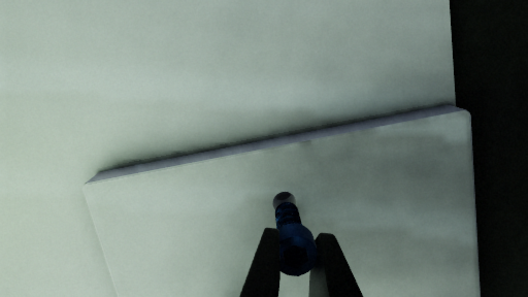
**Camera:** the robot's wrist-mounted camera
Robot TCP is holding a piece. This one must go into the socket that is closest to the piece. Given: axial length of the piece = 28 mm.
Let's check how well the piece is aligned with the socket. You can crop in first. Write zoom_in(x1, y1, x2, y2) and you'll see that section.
zoom_in(220, 150, 340, 270)
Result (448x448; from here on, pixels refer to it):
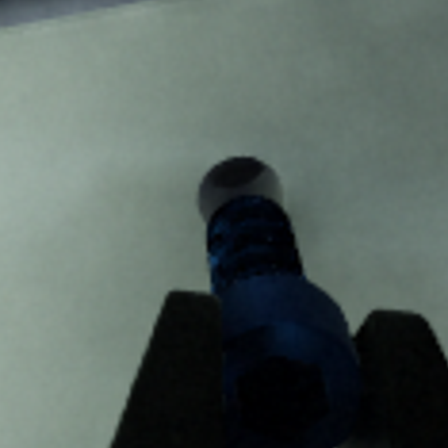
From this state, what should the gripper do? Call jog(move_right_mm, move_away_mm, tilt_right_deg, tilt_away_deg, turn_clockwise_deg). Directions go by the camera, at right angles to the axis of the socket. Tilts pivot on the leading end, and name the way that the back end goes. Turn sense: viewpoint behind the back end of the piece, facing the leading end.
jog(0.1, 3.4, 1, -2, 0)
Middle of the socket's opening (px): [241, 197]
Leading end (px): [248, 232]
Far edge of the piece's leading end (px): [257, 270]
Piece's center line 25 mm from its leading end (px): [276, 374]
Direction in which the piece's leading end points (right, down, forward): [-0.03, -0.28, 0.96]
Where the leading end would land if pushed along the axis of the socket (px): [233, 168]
